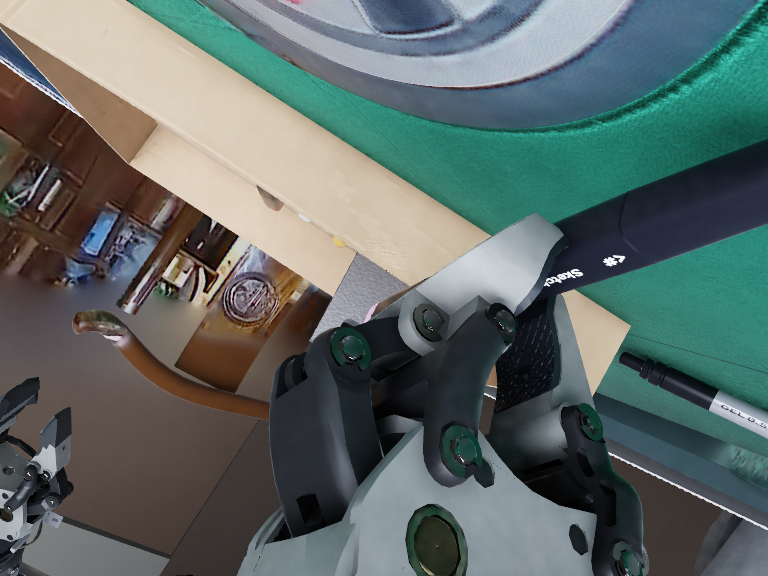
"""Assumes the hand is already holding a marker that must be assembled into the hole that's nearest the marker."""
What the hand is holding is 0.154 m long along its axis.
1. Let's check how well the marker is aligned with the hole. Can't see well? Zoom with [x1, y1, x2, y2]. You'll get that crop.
[320, 290, 420, 390]
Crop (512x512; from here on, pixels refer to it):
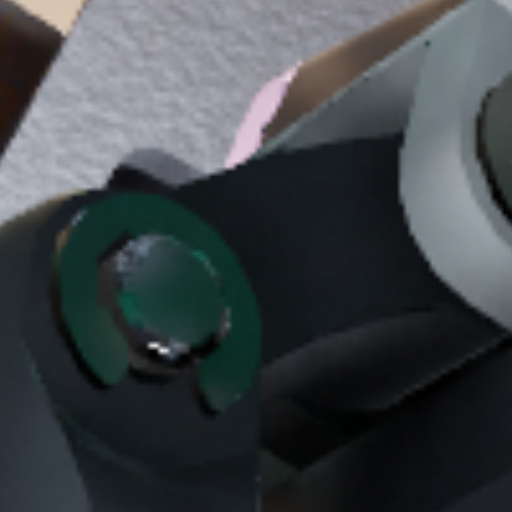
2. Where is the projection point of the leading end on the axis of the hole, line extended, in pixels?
x=289, y=174
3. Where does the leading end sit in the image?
x=300, y=174
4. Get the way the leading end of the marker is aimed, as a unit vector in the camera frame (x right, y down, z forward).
[-0.52, 0.24, 0.82]
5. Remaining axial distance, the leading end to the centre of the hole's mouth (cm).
Hard to tell from nearly end-on: probably 10.40 to 14.20 cm. A side view would help.
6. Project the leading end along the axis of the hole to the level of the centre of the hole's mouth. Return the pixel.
x=167, y=228
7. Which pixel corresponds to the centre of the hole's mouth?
x=160, y=228
